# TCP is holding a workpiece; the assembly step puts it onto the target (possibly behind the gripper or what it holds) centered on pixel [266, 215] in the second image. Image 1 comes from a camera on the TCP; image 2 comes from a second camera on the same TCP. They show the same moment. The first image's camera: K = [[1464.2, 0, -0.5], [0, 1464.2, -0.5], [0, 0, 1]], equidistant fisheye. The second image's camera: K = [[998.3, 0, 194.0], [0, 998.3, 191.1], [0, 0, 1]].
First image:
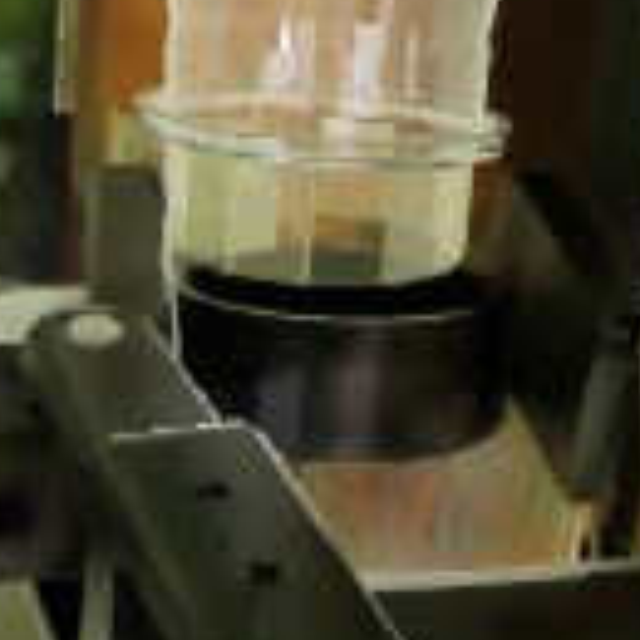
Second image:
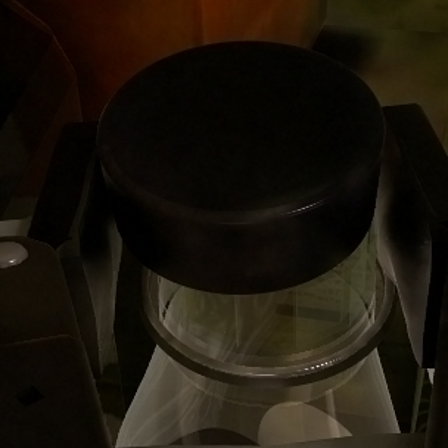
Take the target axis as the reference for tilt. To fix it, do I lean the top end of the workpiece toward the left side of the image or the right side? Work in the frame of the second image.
Right side
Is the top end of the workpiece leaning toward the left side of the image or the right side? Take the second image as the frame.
Left side
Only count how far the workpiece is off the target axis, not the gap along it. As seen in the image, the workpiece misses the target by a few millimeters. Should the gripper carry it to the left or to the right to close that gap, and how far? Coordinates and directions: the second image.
To the right, 3.3 mm
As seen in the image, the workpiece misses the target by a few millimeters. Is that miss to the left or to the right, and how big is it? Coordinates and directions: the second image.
To the left, 3.3 mm
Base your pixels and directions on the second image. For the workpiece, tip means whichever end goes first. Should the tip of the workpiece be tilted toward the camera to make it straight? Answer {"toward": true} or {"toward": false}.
{"toward": true}
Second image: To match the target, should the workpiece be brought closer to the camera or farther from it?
Farther
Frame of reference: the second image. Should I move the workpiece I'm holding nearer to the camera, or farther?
I should move it farther.
